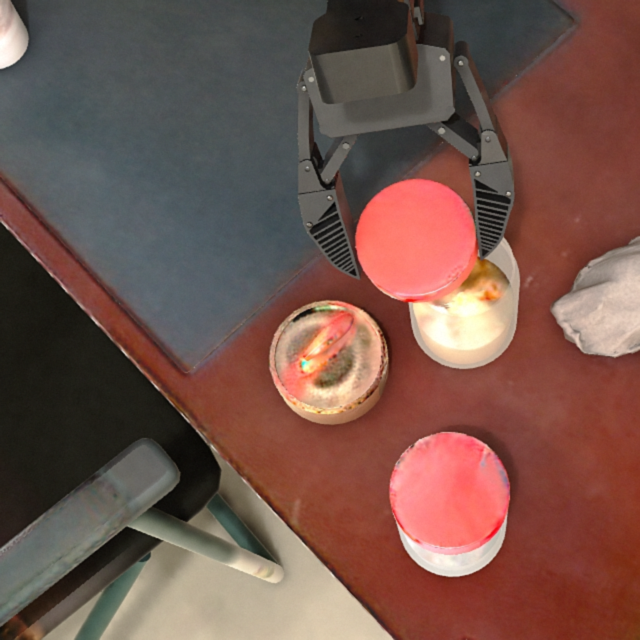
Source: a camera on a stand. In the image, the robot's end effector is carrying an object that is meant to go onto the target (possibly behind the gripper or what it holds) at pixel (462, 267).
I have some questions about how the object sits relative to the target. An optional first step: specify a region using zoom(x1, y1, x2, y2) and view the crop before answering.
zoom(260, 20, 620, 380)
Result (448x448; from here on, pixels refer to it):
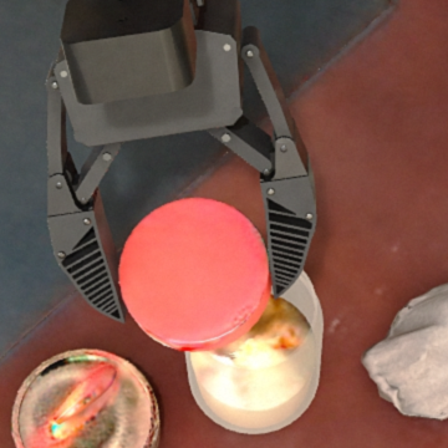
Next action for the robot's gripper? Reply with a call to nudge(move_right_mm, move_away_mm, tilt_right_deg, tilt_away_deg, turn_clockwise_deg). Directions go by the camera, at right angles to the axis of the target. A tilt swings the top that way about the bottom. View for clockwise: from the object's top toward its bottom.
nudge(25.3, -5.3, 6, 7, 0)
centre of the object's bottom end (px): (197, 278)
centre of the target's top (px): (251, 307)
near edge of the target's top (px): (256, 369)
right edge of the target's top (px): (317, 303)
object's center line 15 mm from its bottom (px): (193, 270)
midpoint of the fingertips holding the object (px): (204, 318)
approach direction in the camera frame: [0.10, 0.31, 0.94]
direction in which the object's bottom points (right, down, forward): [0.19, 0.19, 0.96]
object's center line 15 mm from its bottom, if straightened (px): (196, 266)
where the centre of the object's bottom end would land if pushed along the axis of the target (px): (199, 301)
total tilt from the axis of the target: 9°
